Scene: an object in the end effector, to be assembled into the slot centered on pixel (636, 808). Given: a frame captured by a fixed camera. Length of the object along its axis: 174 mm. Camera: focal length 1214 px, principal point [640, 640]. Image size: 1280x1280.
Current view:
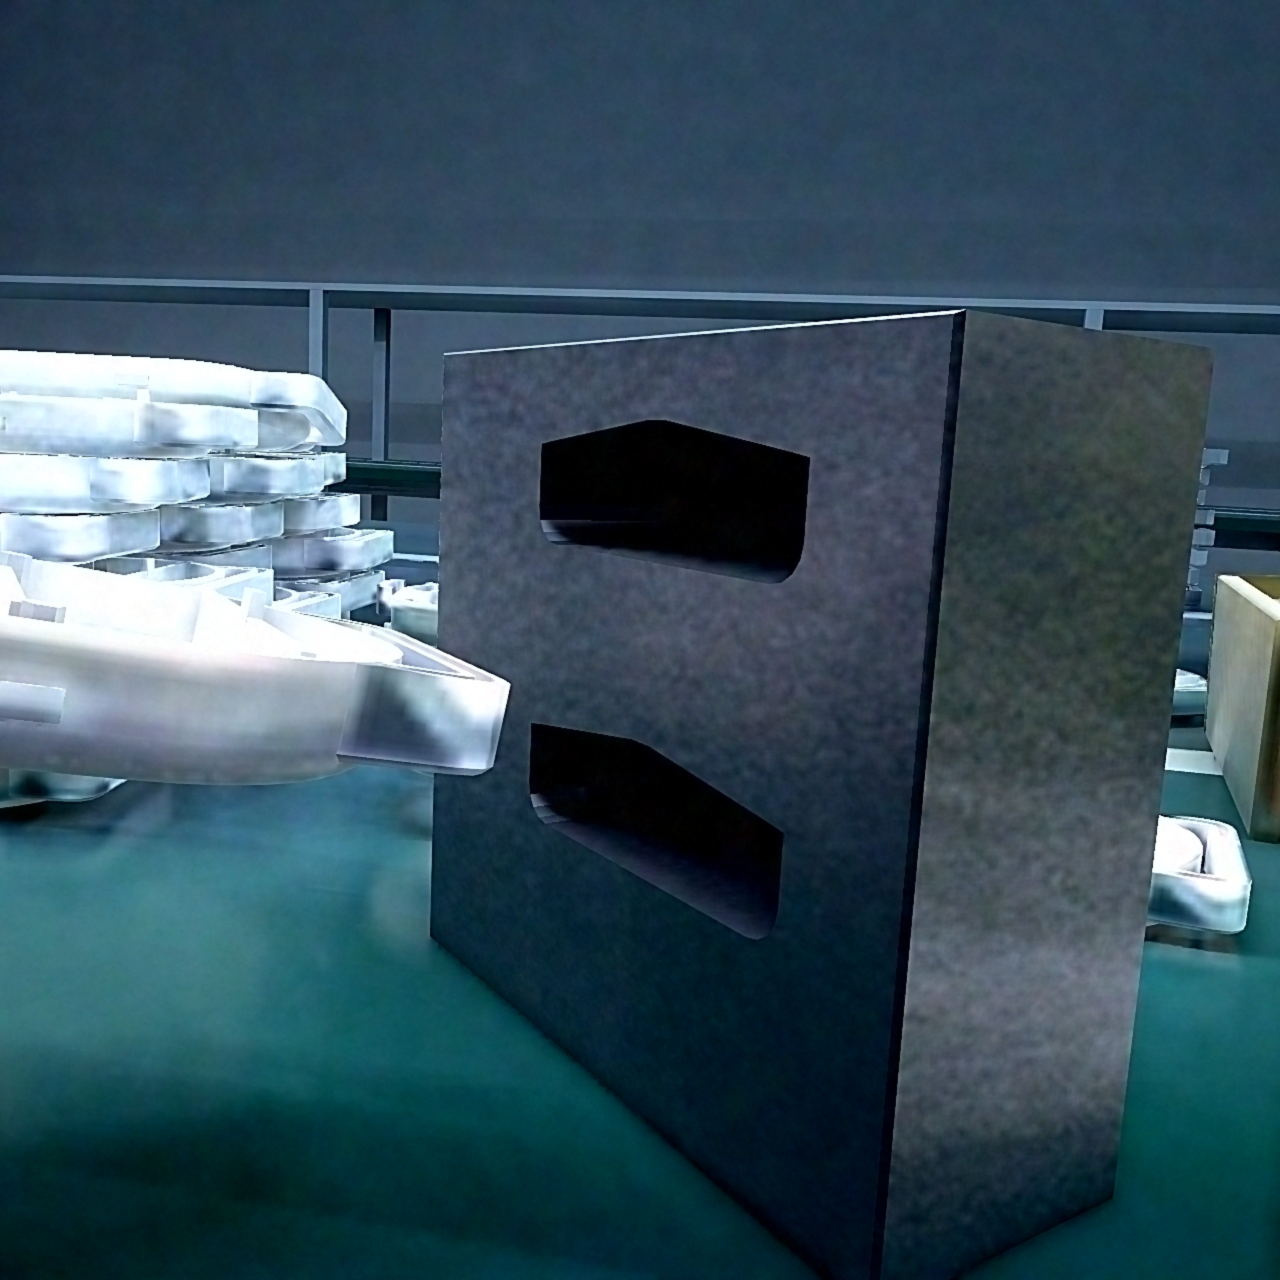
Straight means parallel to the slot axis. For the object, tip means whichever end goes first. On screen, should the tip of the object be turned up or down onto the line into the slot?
up
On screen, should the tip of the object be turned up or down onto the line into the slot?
up
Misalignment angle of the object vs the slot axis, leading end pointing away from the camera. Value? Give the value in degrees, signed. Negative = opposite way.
-1
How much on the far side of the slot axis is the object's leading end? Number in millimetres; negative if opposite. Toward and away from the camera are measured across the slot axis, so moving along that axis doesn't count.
1.0
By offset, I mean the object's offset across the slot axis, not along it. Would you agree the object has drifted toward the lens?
No
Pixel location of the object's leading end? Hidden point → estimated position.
[439, 694]
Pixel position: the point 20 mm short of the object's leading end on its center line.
[282, 671]
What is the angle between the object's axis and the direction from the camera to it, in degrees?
68
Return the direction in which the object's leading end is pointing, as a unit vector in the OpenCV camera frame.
[0.84, 0.16, 0.51]
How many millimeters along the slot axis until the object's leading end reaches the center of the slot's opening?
27.0 mm
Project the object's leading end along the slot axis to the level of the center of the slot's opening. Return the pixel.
[618, 680]
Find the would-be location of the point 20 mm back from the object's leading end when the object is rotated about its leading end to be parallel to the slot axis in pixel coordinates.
[283, 706]
